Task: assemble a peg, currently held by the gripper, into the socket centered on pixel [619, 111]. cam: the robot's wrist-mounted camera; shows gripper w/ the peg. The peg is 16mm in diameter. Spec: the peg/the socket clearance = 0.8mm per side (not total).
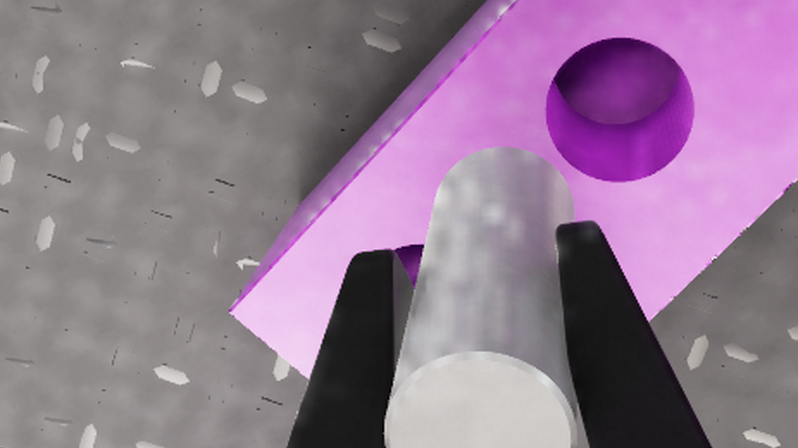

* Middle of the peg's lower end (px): (504, 211)
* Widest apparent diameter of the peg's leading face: 140 px
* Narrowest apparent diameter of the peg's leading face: 129 px
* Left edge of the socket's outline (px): (545, 109)
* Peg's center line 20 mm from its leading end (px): (496, 287)
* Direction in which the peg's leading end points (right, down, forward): [0.05, -0.40, 0.92]
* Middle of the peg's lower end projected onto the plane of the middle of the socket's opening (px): (509, 185)
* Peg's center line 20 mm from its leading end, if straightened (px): (492, 269)
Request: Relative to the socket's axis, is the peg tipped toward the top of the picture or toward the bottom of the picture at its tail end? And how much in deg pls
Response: Down, 6°
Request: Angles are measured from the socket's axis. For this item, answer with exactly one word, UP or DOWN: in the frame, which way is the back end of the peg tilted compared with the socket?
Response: DOWN
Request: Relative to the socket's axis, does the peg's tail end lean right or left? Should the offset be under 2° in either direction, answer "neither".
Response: neither
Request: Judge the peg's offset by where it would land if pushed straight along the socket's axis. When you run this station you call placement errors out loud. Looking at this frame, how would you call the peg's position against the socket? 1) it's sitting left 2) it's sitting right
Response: 1
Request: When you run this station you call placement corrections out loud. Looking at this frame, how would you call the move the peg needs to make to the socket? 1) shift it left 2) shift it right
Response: 2
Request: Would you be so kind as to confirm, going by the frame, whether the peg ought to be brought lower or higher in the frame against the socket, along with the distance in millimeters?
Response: Higher, 9.4 mm
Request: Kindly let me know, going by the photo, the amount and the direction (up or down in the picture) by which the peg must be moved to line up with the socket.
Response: Up, 9.4 mm
